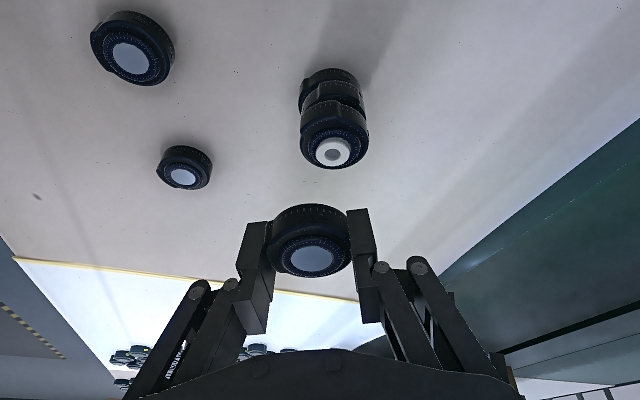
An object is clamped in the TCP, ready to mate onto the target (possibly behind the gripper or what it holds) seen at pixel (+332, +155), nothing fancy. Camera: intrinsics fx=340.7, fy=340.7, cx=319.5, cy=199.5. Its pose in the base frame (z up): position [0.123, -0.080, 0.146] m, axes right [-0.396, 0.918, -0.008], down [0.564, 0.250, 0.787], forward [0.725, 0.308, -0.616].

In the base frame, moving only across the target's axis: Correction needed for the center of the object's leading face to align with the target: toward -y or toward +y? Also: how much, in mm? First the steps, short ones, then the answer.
Move to the right ≈ 8.9 mm, along [-0.40, 0.92, 0.00]
Move away from the viewer ≈ -2.2 mm, along [0.92, 0.40, 0.00]
y: 8.9 × 0.92 + -2.2 × 0.4 = 7.3 mm
Answer: +y, 7.3 mm
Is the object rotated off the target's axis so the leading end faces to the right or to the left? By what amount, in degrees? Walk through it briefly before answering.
Leading end at (309, 231)
10 mm back along its center line: (309, 254)
If it were straight, that would be at (308, 256)
The difference has a component of 0.9 px to the right
At about 2.96 px/mm, that's 0.9 / 2.96 = 0.3 mm
Its tail end leans asin(0.3 / 10) = 2° that way, so its leading end points to the left
Answer: Left, 2 degrees
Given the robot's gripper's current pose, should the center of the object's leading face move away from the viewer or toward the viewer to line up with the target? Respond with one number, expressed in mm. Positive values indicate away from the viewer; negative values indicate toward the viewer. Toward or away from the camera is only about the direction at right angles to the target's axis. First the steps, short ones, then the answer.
Leading end at (309, 231), target at (332, 155)
Gap along the axis ≈ 36.6 mm
Pushed straight on, it lands at (311, 158)
Its miss has a component of 3.8 px away from the viewer
Scale that way ≈ 1.7 px/mm
Offset = 3.8 / 1.7 = 2.2 mm
Answer: -2.2
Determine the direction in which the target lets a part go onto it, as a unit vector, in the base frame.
[0.00, 0.00, -1.00]
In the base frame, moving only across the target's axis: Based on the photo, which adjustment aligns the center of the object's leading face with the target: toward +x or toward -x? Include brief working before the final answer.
Move to the right ≈ 8.9 mm, along [-0.40, 0.92, 0.00]
Move away from the viewer ≈ -2.2 mm, along [0.92, 0.40, 0.00]
x: 8.9 × -0.4 + -2.2 × 0.92 = -5.6 mm
Answer: -x
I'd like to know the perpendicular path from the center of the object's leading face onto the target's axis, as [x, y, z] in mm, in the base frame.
[-5.6, 7.3, 0.0]
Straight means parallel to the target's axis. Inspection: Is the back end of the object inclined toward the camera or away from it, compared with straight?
The back end is inclined 8° toward the camera.
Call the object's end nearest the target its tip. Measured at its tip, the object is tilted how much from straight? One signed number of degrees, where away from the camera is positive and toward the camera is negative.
+8°
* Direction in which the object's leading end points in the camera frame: [-0.02, -0.69, 0.72]
